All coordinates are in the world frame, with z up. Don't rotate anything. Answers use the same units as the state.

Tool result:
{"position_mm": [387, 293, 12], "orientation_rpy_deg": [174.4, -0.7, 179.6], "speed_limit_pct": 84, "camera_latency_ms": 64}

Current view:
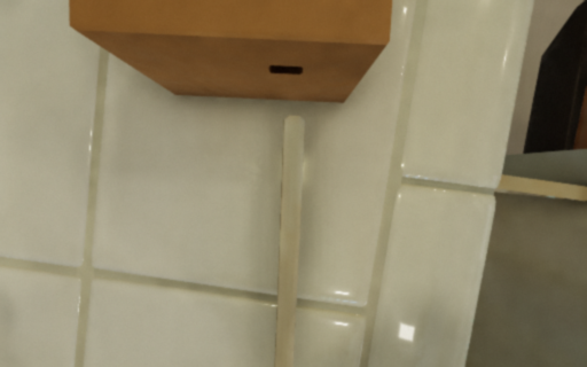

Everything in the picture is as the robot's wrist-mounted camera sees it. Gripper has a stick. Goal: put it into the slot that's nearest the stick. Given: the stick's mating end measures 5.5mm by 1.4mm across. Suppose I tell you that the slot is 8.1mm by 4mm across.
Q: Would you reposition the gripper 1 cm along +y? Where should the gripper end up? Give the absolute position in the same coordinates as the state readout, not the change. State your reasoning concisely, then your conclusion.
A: Now at [387, 293, 12]
Move by [0, 10, 0]
x: 387 + 0 = 387
y: 293 + 10 = 303
z: 12 + 0 = 12
Final answer: [387, 303, 12]
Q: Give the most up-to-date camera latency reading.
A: 64 ms
